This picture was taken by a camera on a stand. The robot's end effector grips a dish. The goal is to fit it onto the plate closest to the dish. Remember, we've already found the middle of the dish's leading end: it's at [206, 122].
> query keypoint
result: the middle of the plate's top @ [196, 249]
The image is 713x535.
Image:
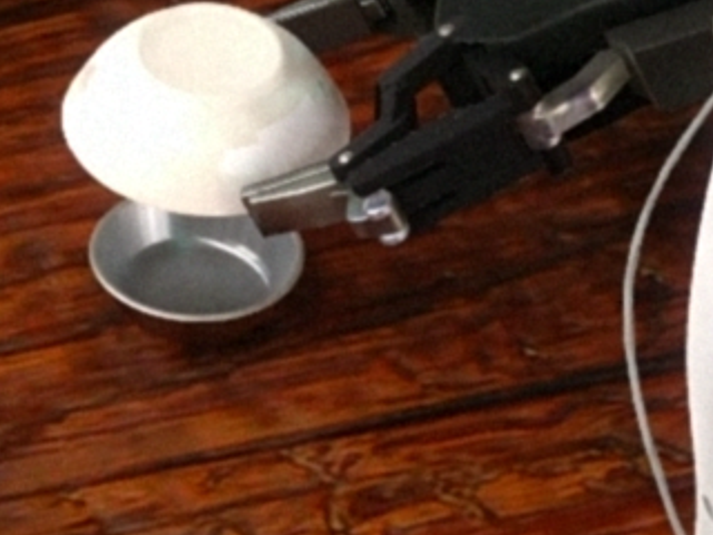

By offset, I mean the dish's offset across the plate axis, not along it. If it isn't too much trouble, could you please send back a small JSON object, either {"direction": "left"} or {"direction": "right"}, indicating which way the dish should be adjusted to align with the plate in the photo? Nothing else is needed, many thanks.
{"direction": "left"}

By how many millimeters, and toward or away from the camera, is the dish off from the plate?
5.2 mm away from the camera.

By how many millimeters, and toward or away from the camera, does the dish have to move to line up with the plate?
5.2 mm toward the camera.

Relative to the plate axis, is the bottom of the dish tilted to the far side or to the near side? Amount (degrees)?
Far side, 3°

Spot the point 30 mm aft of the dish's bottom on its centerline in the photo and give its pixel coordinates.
[208, 55]

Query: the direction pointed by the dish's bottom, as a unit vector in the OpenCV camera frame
[-0.03, 0.72, 0.69]

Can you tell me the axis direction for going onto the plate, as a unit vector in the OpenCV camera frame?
[-0.03, 0.75, 0.66]

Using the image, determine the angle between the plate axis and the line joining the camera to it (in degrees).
51°

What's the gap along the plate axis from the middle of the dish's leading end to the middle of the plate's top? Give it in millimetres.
52.9 mm

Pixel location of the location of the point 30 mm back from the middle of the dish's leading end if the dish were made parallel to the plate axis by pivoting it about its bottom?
[208, 52]

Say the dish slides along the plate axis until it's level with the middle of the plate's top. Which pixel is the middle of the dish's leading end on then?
[202, 240]
